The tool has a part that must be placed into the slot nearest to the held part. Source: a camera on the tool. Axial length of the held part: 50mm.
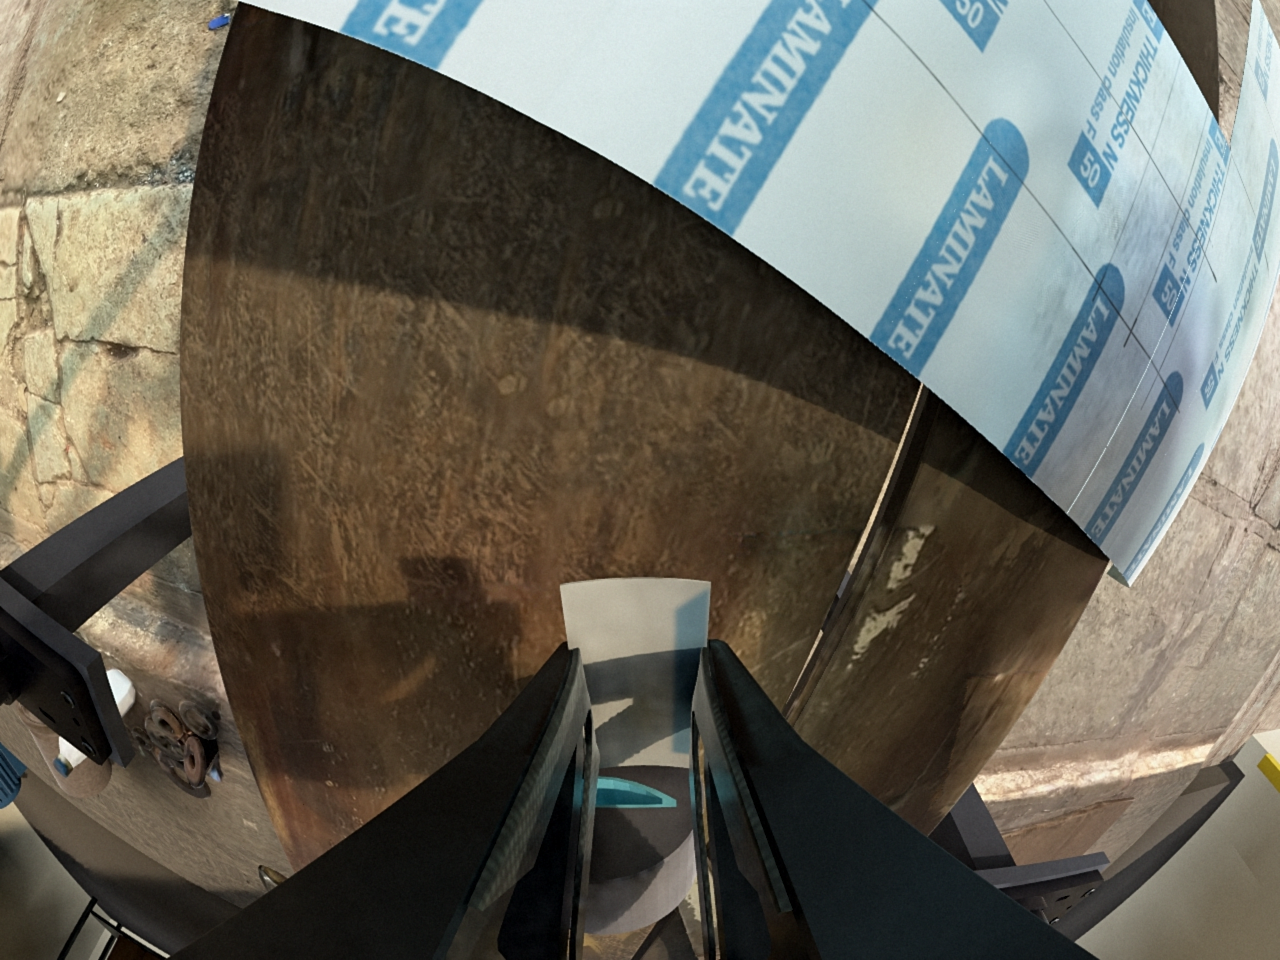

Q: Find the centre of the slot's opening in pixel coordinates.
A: [595, 791]
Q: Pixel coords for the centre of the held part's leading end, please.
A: [642, 767]
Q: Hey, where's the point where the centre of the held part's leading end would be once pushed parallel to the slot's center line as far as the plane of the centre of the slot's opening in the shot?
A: [643, 780]
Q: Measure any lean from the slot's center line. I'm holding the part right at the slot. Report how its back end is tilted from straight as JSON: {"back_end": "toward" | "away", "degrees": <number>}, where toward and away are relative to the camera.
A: {"back_end": "toward", "degrees": 6.3}
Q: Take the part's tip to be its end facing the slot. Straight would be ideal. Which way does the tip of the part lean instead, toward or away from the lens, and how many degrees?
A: Away from the lens, 6.3°
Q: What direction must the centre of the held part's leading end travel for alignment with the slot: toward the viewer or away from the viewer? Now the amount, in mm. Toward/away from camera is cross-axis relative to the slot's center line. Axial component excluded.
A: 2.1 mm toward
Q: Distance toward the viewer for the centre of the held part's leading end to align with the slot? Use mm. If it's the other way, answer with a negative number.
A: 2.1
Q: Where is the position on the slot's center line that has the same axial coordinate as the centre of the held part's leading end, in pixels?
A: [593, 778]
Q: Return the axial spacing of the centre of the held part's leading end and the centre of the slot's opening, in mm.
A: 4.6
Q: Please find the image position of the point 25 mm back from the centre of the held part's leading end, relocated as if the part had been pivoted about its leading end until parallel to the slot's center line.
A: [638, 680]
